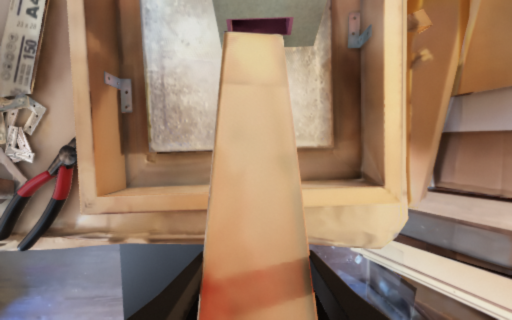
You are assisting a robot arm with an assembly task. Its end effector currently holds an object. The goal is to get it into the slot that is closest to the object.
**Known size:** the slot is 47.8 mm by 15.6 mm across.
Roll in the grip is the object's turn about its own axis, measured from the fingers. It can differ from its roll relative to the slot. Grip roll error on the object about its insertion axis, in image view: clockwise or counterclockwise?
clockwise
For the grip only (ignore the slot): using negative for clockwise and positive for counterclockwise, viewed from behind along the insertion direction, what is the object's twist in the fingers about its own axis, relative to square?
-5°
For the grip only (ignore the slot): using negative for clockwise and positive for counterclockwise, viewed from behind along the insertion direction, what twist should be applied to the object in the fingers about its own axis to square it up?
5°
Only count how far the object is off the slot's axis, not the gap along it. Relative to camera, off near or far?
Far
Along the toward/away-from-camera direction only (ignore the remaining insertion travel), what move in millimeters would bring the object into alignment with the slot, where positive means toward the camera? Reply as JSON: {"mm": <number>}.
{"mm": 1.5}
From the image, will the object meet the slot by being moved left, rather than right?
No
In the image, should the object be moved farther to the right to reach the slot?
Yes
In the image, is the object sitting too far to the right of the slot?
No
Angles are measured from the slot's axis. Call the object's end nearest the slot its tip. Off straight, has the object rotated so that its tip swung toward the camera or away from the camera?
Away from the camera
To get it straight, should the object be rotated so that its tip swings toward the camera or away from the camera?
Toward the camera
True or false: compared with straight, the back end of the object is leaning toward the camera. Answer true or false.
true
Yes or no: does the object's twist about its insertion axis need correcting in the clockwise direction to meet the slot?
No
